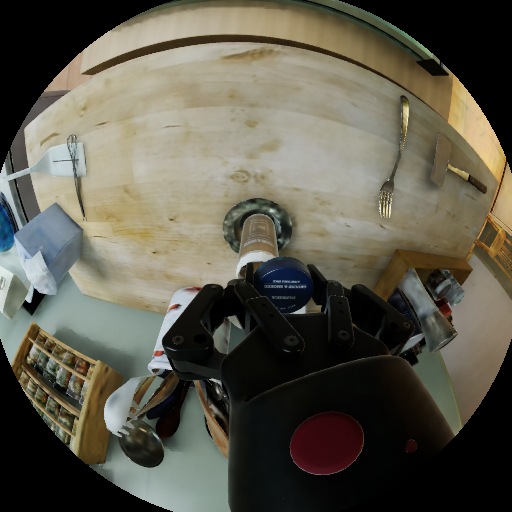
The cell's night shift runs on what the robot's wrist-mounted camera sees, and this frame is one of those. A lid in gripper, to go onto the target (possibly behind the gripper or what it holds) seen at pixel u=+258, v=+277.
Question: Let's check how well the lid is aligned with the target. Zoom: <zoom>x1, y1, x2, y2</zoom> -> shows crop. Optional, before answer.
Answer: <zoom>170, 180, 340, 350</zoom>
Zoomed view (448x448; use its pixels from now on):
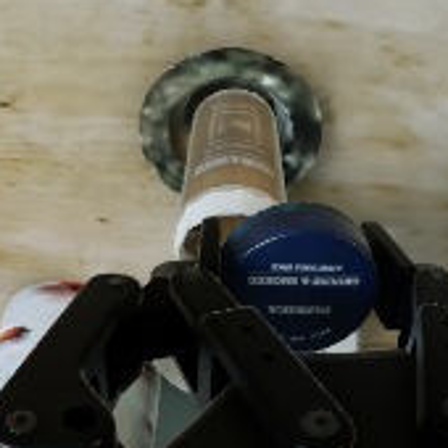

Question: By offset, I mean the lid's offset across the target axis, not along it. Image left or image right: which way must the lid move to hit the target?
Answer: Image left

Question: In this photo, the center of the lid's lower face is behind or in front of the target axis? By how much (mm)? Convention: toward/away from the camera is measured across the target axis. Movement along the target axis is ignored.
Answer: In front, 14 mm

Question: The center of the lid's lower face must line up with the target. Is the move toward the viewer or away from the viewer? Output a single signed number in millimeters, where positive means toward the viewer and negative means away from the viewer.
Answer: -14

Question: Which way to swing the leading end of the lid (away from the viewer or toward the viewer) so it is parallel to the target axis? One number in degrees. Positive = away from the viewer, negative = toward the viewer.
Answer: -10
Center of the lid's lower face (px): [294, 269]
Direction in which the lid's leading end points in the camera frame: [-0.02, -0.47, 0.88]
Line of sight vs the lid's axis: 37 degrees
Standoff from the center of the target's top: 22 mm
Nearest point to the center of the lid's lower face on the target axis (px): [233, 299]
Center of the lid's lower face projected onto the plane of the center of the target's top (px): [288, 226]
